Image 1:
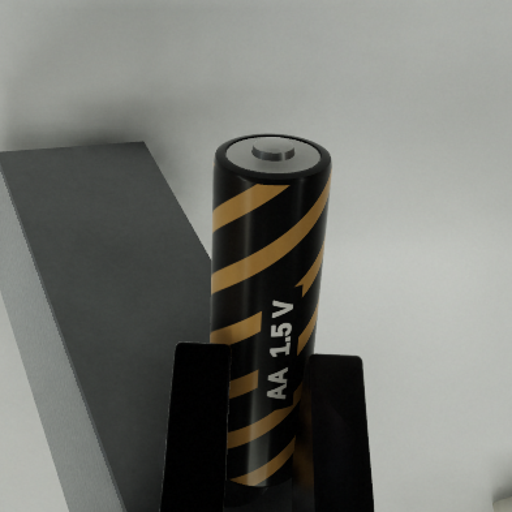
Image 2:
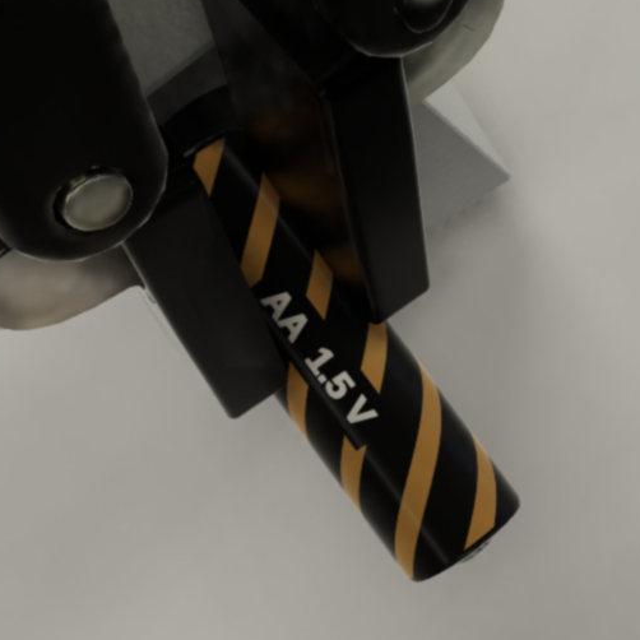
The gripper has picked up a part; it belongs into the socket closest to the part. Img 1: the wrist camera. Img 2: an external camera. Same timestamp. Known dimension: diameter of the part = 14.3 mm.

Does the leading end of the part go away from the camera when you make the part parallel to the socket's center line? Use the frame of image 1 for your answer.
yes
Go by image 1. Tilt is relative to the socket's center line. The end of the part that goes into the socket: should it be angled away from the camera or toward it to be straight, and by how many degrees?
Away from the camera, 8°
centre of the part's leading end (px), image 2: [189, 167]
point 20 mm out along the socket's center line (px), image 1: [245, 375]
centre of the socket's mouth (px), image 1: [221, 462]
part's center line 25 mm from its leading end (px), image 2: [330, 357]
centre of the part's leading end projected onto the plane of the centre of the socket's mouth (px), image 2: [176, 143]
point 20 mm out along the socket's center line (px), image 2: [304, 282]
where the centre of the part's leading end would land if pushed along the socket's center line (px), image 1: [251, 468]
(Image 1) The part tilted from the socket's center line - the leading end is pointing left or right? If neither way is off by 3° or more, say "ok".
right
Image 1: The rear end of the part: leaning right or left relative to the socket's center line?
left
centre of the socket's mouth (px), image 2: [216, 125]
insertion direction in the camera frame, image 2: [-0.47, -0.85, 0.25]
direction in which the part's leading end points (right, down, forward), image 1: [-0.01, 0.84, 0.55]
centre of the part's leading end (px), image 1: [255, 456]
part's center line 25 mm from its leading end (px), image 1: [263, 318]
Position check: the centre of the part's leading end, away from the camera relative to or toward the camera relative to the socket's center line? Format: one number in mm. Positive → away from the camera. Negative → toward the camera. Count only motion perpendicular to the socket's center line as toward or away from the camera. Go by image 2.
-0.9
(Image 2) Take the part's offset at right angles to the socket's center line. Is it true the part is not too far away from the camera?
Yes
